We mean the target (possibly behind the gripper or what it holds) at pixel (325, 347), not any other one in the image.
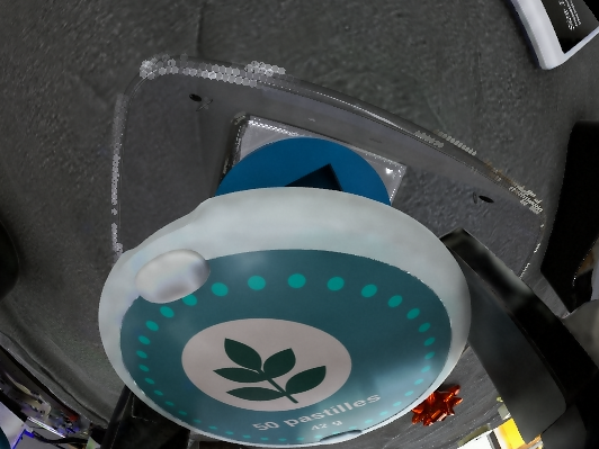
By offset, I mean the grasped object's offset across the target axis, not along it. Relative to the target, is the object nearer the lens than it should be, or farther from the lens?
Nearer
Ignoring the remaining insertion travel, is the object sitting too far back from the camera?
No.
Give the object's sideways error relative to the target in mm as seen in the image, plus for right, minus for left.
-9.2 mm
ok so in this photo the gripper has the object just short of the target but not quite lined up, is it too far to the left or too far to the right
too far to the left
